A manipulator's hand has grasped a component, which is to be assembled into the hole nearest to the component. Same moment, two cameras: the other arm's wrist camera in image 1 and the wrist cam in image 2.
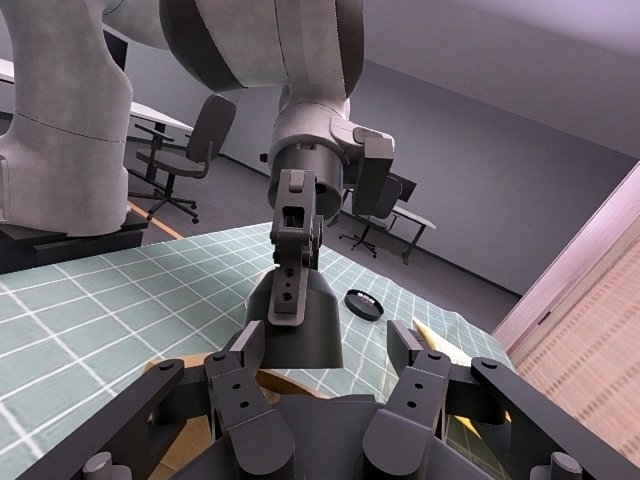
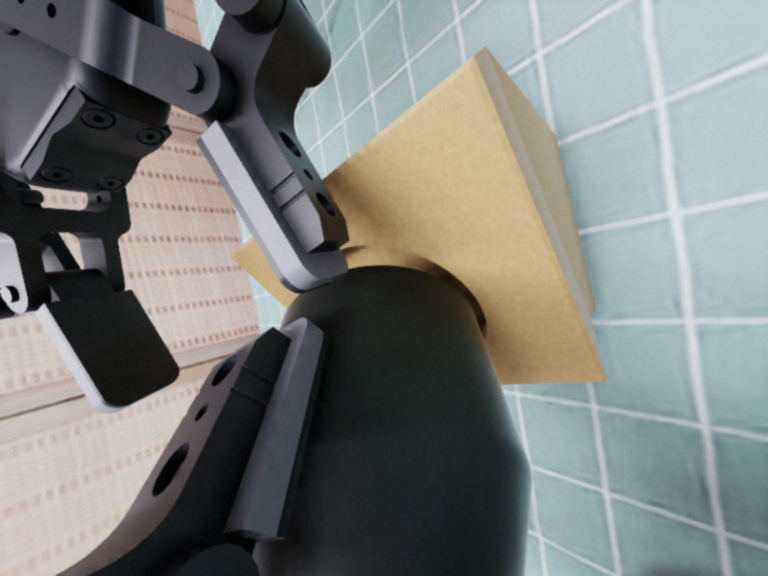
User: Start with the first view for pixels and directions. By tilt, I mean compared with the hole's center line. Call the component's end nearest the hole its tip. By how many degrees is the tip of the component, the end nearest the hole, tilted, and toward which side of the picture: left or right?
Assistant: 22° to the right
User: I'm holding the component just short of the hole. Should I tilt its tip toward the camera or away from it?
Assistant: Away from the camera.
